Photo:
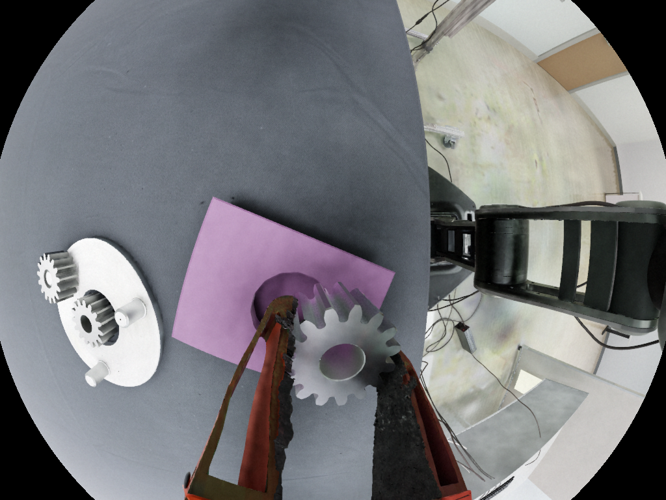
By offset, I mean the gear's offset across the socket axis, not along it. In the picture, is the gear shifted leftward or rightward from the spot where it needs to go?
It's shifted rightward.
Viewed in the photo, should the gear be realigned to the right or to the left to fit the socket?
Left
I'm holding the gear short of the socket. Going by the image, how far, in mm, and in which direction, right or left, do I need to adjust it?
14.8 mm, left
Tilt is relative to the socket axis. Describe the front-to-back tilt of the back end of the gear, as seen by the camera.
Leaning away from the camera
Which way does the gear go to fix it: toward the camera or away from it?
Away from the camera, 1.7 mm.
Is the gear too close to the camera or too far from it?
Too close
